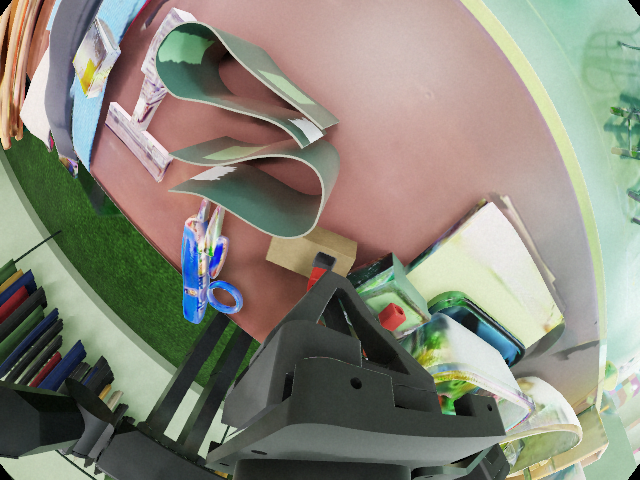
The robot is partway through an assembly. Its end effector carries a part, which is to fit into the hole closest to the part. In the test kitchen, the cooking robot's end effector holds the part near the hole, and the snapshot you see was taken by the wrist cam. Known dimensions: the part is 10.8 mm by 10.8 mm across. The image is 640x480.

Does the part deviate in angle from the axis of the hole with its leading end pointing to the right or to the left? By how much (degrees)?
0 deg

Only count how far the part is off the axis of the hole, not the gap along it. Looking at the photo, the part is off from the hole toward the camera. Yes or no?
No

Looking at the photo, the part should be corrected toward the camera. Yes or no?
Yes

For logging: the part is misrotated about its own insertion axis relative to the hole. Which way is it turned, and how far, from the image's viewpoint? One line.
counterclockwise 10 degrees

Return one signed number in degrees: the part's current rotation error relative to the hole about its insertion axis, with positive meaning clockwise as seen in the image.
-10

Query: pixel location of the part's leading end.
(321, 275)

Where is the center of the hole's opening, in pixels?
(324, 262)

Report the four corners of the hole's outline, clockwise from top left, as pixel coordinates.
(318, 251), (337, 258), (329, 273), (312, 266)

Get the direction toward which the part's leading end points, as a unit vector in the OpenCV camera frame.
[0.17, -0.45, 0.88]

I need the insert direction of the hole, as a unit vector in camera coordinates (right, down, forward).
[0.18, -0.46, 0.87]

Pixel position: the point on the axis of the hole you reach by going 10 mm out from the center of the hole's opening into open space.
(321, 272)

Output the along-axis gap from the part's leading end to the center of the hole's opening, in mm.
8

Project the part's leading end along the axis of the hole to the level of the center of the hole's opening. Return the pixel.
(323, 267)
